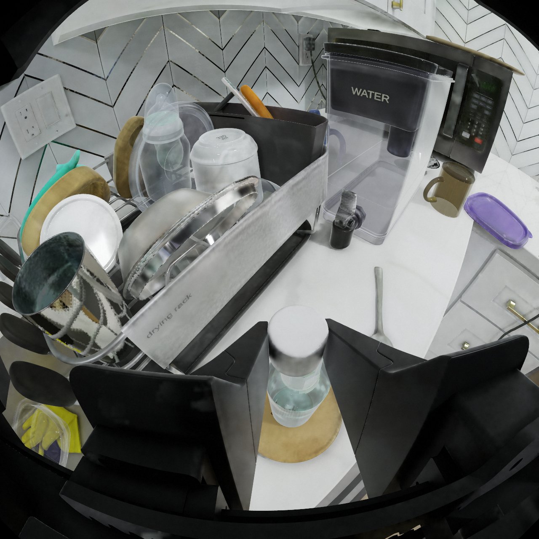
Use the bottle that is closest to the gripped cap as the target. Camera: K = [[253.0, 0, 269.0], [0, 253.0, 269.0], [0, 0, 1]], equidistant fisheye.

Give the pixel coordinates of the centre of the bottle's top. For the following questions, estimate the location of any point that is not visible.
[303, 361]
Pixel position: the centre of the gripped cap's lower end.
[295, 352]
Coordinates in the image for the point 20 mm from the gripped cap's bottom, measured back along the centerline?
[298, 329]
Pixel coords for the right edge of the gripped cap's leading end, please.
[321, 356]
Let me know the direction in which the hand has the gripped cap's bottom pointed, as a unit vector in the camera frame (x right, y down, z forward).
[0.04, 0.69, 0.73]
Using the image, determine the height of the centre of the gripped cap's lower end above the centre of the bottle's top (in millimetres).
3 mm
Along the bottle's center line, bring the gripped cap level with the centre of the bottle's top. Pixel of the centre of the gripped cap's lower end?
[295, 355]
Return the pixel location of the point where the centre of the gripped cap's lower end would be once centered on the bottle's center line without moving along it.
[303, 358]
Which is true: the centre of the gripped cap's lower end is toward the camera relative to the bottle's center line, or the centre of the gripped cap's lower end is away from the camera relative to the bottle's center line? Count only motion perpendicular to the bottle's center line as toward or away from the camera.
away
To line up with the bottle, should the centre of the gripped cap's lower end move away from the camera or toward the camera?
toward
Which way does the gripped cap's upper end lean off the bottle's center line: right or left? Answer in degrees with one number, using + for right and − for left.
-1
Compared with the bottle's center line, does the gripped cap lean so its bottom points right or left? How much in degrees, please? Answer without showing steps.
right, 1 degree
